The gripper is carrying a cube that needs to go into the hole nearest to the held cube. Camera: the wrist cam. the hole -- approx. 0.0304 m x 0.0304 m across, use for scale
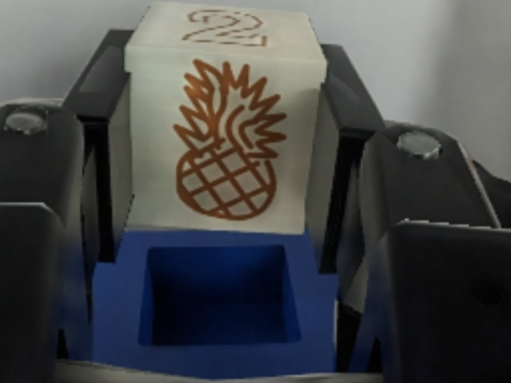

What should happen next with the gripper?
Tilt the cube's rear end 4° left, pivoting on its leading end. Turn it 3° counterclockwise, as seen from its rear end. Then slide it straight in.
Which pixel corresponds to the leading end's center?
[216, 185]
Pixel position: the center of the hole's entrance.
[217, 291]
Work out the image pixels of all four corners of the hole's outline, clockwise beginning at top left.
[147, 247], [284, 244], [302, 341], [137, 345]
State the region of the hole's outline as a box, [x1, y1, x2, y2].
[137, 244, 302, 345]
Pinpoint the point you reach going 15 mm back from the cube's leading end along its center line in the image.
[222, 109]
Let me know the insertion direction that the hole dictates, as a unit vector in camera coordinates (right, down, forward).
[-0.04, 0.92, 0.39]
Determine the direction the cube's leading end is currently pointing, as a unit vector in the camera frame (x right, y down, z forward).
[-0.11, 0.93, 0.36]
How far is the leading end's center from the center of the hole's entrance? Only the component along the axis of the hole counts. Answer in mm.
25 mm
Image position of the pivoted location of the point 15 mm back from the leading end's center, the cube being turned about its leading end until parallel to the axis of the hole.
[216, 110]
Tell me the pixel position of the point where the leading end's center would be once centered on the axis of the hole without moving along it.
[214, 185]
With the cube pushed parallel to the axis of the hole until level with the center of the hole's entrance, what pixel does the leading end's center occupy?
[219, 292]
